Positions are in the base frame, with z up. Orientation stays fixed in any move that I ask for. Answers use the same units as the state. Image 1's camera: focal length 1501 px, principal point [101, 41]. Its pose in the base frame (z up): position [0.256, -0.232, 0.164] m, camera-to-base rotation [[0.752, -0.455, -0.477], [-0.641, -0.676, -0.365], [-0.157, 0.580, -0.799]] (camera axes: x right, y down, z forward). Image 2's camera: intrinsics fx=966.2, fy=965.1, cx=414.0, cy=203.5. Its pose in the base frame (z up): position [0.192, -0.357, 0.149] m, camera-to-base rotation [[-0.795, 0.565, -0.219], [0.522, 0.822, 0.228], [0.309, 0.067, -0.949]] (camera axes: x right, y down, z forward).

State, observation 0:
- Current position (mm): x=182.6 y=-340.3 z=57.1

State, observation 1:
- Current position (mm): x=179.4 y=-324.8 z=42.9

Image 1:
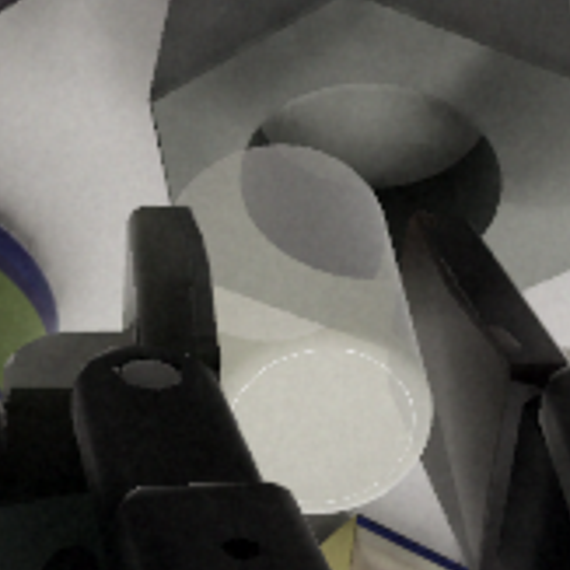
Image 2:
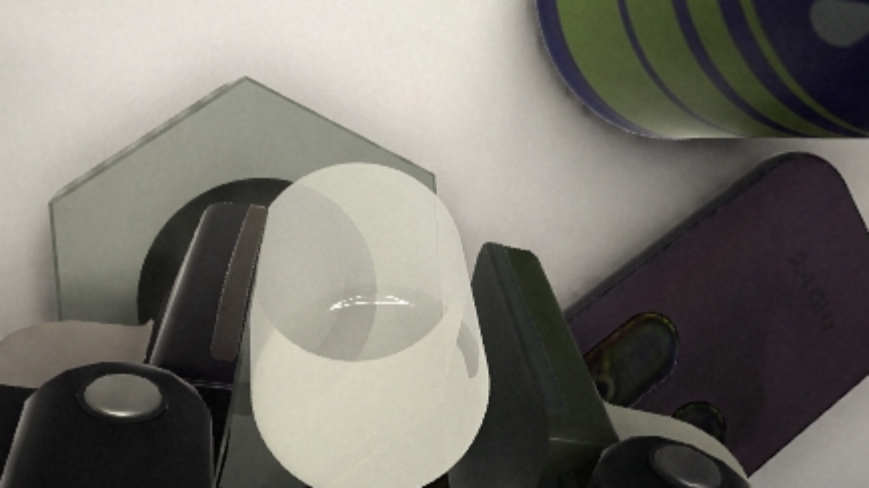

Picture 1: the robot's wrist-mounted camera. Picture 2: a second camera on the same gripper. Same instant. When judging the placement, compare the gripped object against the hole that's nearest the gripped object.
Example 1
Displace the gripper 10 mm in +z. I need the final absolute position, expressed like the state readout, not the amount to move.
x=179.4 y=-324.8 z=52.9
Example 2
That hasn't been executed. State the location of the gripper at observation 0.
x=182.6 y=-340.3 z=57.1
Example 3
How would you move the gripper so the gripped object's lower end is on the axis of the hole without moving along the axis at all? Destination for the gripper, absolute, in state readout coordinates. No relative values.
x=191.2 y=-327.2 z=42.9
